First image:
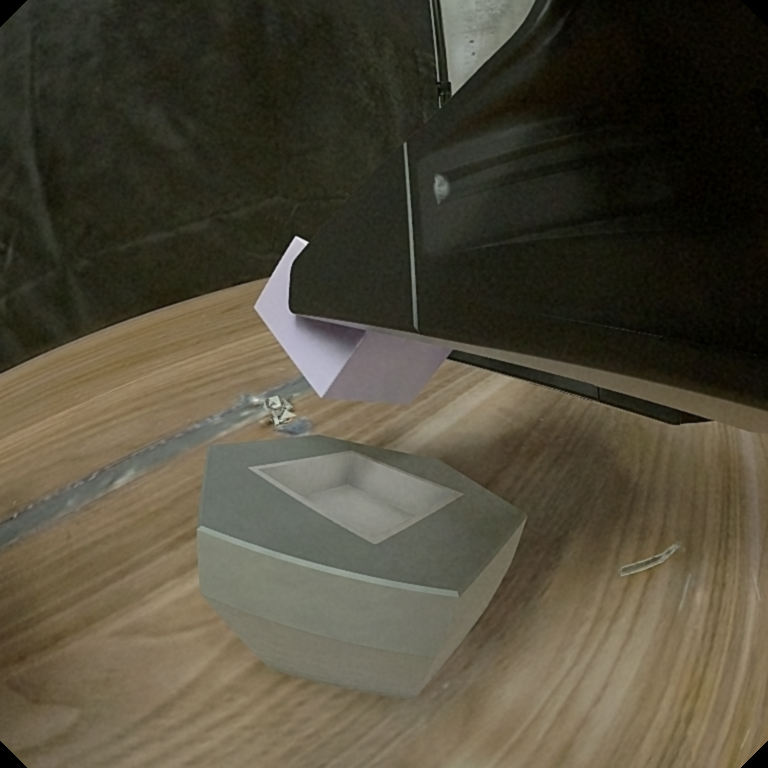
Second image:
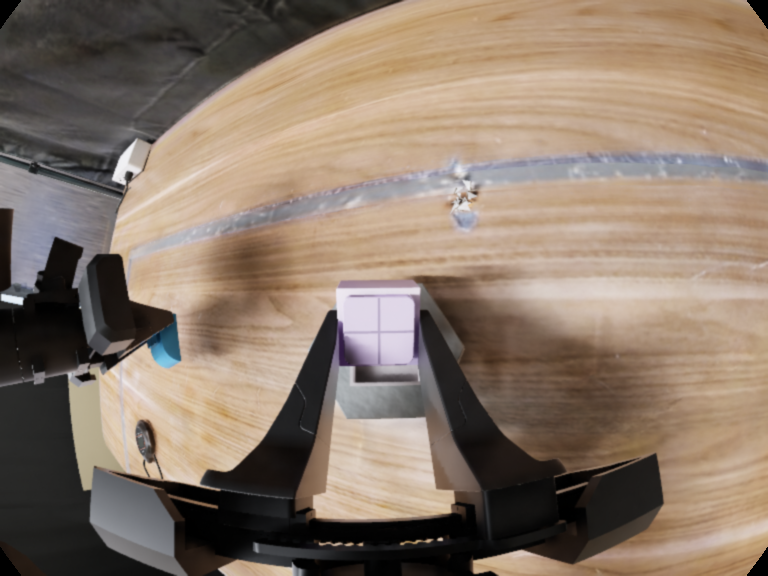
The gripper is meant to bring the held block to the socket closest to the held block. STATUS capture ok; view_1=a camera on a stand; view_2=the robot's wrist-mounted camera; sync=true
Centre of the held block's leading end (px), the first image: [333, 357]
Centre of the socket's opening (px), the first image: [360, 484]
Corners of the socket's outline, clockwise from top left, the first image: [258, 469], [352, 452], [455, 493], [373, 536]
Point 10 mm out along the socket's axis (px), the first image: [367, 444]
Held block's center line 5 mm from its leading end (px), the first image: [344, 340]
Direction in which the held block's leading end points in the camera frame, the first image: [-0.57, 0.76, 0.31]
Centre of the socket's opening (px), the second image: [386, 349]
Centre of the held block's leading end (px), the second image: [377, 315]
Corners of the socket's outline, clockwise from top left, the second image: [353, 317], [417, 316], [420, 381], [353, 382]
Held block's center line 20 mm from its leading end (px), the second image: [378, 329]
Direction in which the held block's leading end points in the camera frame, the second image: [-0.05, -0.18, 0.98]
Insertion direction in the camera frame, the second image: [0.01, 0.31, 0.95]
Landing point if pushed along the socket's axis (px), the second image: [378, 327]
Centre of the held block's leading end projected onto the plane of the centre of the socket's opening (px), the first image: [315, 469]
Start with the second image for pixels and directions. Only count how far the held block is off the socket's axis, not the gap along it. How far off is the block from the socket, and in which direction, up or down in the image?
11.6 mm up
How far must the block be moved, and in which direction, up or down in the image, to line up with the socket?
11.6 mm down
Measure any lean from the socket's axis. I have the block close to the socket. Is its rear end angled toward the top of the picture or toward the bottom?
Bottom
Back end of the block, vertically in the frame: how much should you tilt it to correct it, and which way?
29°, up
